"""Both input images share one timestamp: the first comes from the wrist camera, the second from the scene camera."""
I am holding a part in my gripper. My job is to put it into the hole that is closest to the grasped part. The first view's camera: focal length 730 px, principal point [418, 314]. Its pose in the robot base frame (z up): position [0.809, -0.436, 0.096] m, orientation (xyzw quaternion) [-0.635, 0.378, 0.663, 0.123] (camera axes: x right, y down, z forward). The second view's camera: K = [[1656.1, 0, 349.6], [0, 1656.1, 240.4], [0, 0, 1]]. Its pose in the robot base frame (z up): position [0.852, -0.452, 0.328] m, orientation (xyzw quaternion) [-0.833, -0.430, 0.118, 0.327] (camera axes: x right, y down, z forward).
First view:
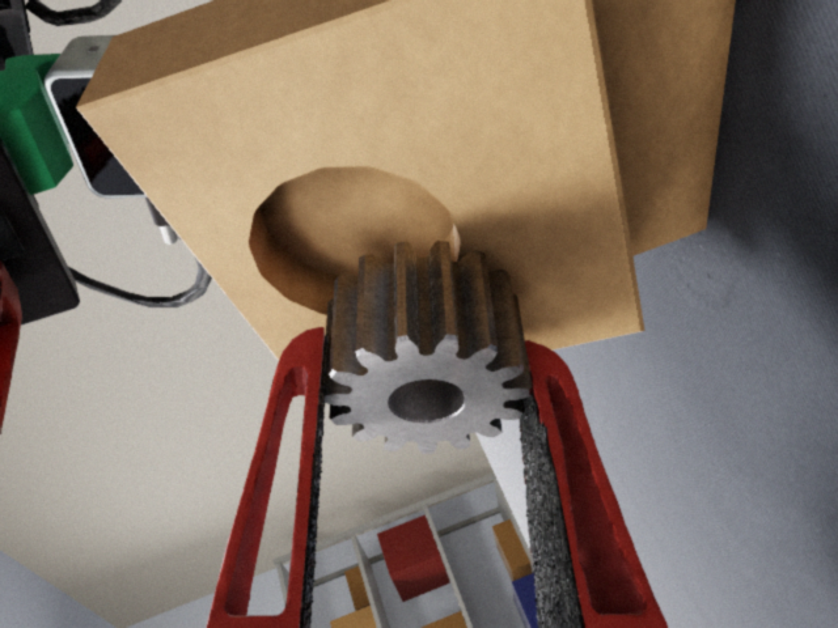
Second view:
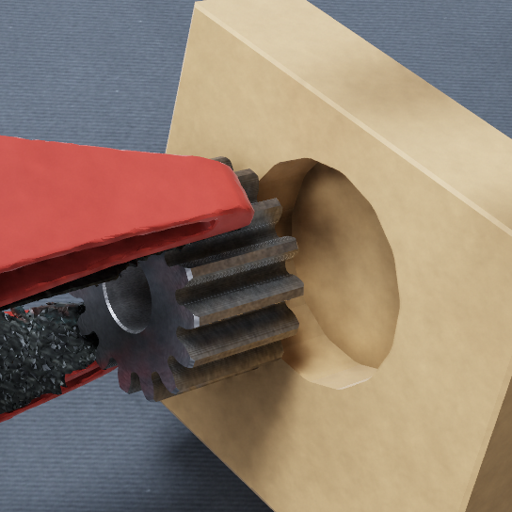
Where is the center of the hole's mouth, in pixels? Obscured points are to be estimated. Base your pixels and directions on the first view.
[355, 250]
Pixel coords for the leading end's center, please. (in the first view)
[422, 306]
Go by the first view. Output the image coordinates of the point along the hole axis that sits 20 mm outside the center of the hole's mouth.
[350, 323]
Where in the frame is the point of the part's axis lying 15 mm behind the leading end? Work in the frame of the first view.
[425, 360]
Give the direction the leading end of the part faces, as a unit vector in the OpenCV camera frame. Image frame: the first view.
[-0.03, -0.76, 0.65]
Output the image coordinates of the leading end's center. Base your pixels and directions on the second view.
[234, 262]
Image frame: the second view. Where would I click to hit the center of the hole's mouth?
[315, 274]
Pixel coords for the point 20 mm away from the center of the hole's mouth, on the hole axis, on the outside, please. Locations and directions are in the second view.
[232, 298]
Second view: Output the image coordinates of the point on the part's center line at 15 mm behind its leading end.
[172, 279]
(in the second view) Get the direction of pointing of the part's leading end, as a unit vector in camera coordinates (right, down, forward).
[0.74, -0.20, 0.64]
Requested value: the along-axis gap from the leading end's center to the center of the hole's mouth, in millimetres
2.4
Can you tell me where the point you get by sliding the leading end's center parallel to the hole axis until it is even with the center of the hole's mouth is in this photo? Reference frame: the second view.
[244, 260]
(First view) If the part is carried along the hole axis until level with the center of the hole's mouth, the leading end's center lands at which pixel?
[422, 298]
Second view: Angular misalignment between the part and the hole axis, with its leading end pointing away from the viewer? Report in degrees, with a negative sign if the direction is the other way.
-1
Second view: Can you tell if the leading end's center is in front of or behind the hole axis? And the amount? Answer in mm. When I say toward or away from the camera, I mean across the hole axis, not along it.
19.7 mm behind
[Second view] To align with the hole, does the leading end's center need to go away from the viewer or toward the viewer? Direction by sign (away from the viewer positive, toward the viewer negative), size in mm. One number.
-19.7
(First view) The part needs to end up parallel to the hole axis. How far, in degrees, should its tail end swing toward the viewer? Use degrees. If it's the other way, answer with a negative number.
0
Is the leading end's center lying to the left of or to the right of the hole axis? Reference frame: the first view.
Right
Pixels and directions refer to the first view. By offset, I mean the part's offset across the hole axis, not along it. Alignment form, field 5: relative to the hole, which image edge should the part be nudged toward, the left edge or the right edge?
Left edge
